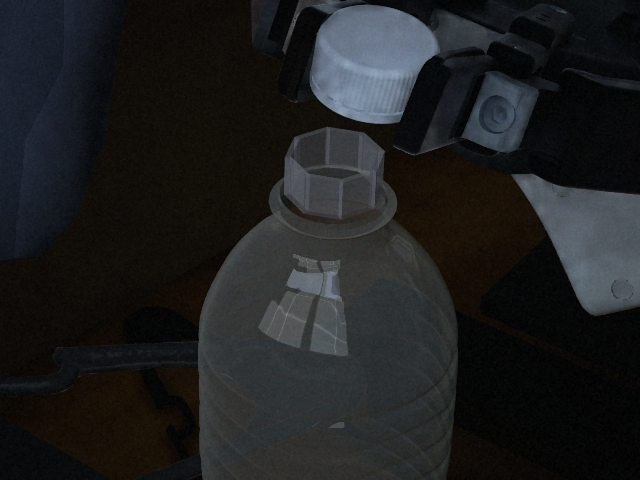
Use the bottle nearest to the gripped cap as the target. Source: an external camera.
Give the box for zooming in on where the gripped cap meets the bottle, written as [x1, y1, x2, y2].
[150, 0, 460, 310]
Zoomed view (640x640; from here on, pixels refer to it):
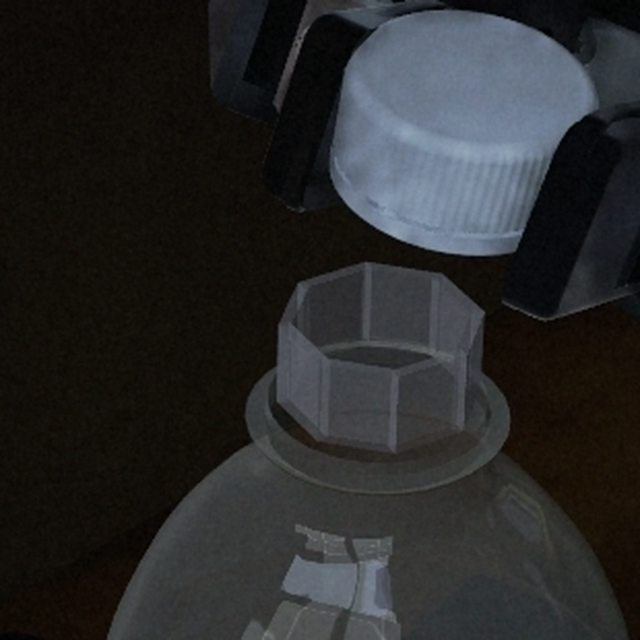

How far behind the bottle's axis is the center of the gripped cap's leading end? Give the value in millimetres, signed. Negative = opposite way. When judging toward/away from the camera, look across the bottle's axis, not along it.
10.2

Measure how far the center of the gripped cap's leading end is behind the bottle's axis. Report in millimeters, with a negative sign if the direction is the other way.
10.2

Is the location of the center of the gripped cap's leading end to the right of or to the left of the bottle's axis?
Right

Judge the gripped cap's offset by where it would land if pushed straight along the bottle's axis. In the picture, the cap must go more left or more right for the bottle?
More left

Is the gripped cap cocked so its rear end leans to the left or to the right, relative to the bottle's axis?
Right

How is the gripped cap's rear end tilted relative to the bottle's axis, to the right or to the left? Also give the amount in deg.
7 degrees right

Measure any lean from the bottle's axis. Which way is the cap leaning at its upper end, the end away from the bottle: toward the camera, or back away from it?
Toward the camera

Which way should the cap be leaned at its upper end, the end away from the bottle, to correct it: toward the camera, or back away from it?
Back away from it

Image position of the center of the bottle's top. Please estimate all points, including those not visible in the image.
[381, 317]

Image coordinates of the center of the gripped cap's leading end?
[454, 179]

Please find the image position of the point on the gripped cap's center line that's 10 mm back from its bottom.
[468, 107]

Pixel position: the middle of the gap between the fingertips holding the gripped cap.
[429, 167]

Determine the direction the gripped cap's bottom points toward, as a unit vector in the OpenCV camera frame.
[-0.14, 0.76, 0.64]

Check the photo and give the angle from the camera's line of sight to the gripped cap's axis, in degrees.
55

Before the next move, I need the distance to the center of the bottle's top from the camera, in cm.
47.2 cm

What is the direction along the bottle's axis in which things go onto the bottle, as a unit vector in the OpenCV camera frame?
[-0.03, 0.81, 0.59]

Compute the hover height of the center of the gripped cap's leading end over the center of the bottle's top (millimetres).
12.3

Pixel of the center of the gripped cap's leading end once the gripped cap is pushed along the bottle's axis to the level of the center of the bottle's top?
[449, 271]

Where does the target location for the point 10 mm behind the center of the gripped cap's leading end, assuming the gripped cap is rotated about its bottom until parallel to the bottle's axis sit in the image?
[458, 102]
